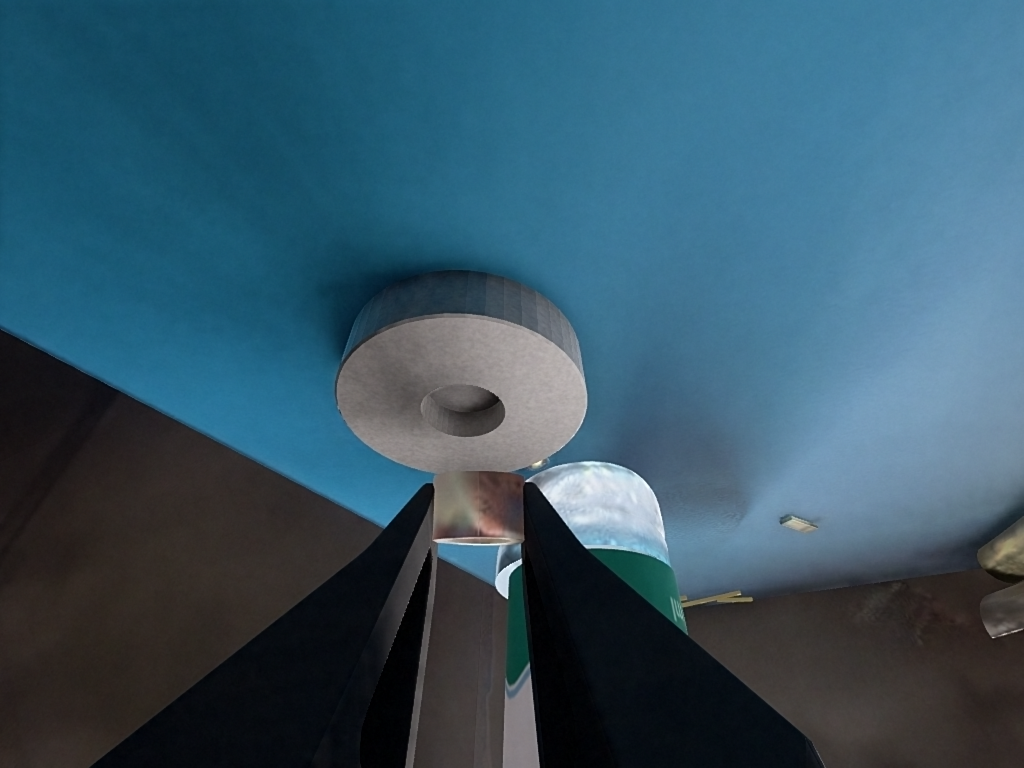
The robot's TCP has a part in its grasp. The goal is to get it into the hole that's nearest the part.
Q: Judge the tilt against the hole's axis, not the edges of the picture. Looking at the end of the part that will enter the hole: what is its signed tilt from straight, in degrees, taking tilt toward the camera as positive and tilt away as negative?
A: 22°

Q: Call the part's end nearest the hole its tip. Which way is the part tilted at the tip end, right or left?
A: Left

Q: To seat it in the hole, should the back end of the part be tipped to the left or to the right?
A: left

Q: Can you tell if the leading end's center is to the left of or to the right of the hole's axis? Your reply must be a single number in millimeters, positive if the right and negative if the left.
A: 5

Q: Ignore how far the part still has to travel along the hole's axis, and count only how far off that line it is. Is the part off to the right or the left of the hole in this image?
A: The right

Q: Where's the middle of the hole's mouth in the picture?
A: [463, 412]

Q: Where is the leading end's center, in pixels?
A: [479, 478]

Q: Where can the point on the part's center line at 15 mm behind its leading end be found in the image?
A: [478, 543]

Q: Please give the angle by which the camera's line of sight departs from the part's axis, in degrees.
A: 82°

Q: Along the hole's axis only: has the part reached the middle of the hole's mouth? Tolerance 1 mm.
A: no

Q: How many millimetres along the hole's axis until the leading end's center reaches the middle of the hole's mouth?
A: 20 mm

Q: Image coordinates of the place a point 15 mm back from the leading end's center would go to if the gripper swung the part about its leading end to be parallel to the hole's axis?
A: [477, 537]

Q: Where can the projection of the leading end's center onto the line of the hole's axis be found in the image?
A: [458, 476]

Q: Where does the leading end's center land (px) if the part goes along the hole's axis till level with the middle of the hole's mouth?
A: [482, 414]
